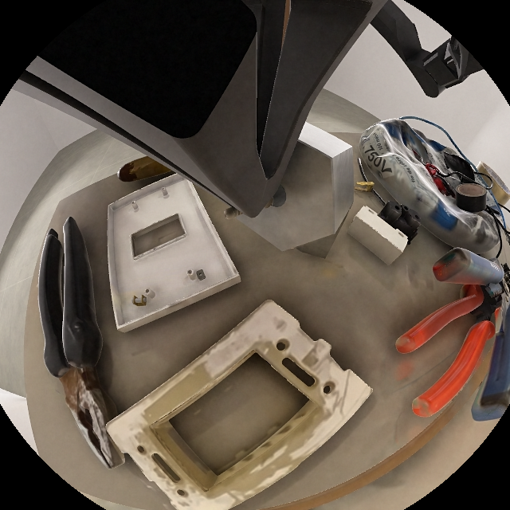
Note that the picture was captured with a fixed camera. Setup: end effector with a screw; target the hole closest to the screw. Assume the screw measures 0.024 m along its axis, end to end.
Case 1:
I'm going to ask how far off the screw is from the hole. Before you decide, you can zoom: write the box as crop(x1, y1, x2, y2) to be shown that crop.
crop(220, 150, 330, 260)
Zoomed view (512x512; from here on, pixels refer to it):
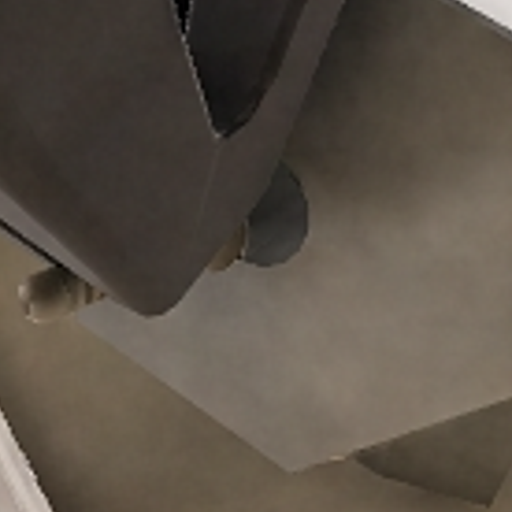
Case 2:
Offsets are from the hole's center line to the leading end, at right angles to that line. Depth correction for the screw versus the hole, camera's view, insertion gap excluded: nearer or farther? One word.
nearer
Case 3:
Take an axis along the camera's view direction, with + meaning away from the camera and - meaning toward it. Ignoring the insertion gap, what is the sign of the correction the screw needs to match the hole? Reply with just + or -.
-
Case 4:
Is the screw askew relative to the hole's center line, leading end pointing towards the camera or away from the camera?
away
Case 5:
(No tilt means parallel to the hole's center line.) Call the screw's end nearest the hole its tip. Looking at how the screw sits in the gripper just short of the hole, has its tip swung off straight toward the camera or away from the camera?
Its tip has swung 12° away from the camera.
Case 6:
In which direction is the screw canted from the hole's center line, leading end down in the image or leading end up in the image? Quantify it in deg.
down, 6°
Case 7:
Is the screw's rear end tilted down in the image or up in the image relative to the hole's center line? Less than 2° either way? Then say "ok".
up
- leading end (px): (218, 229)
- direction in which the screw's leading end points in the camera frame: [0.51, -0.40, 0.76]
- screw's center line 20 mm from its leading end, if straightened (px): (54, 340)
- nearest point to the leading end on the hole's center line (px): (240, 211)
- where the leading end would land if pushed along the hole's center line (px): (227, 223)
